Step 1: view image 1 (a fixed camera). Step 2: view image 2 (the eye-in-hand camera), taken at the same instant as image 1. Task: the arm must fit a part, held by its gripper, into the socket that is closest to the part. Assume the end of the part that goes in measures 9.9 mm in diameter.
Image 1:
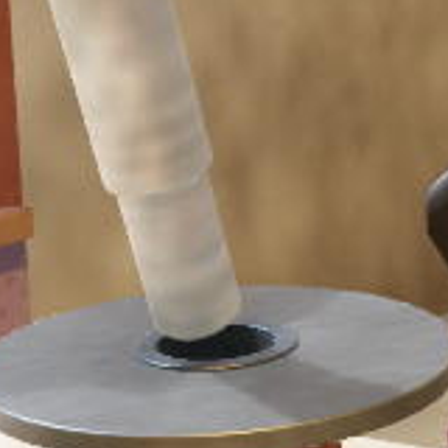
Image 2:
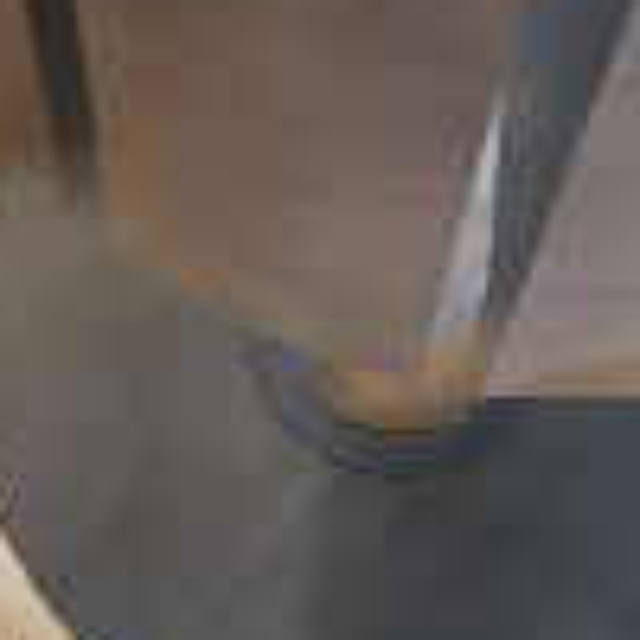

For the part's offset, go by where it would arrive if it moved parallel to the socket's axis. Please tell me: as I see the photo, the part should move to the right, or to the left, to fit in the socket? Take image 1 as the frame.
To the right
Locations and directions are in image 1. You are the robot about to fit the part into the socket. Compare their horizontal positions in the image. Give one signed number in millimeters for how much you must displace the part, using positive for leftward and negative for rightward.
-1.7 mm
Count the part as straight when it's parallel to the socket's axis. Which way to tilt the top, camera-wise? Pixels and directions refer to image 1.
Away from the camera.
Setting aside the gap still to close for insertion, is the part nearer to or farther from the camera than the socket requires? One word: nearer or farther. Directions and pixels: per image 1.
nearer
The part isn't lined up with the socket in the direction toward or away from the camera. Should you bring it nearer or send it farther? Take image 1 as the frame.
Farther
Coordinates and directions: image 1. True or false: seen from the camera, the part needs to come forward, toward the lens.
False
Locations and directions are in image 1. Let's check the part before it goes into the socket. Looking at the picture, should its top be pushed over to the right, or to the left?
Right
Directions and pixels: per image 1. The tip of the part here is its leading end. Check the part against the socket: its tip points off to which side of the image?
Right
